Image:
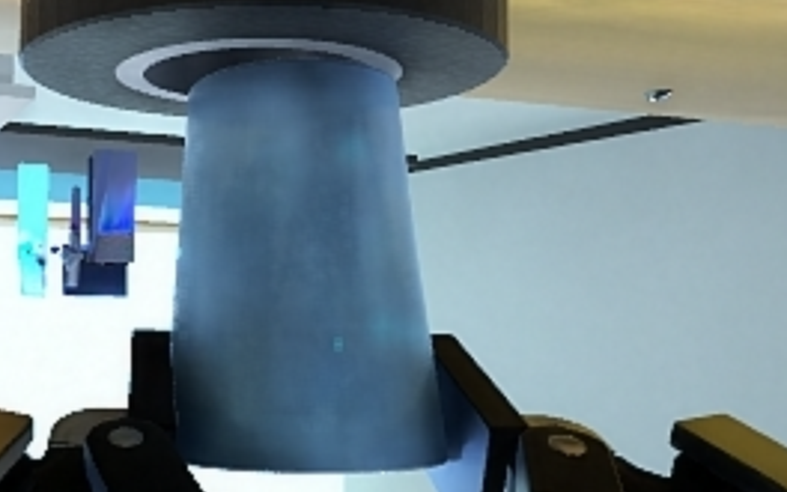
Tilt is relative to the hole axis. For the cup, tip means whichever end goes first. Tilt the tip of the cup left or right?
Right
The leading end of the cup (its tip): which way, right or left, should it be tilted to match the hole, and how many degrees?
Right, 1.9°
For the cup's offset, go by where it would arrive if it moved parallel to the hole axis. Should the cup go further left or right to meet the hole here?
left
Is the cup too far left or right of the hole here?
right
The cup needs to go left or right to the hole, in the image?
Left
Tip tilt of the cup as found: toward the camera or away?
As found, the tip is tilted 4.3° away from the camera.
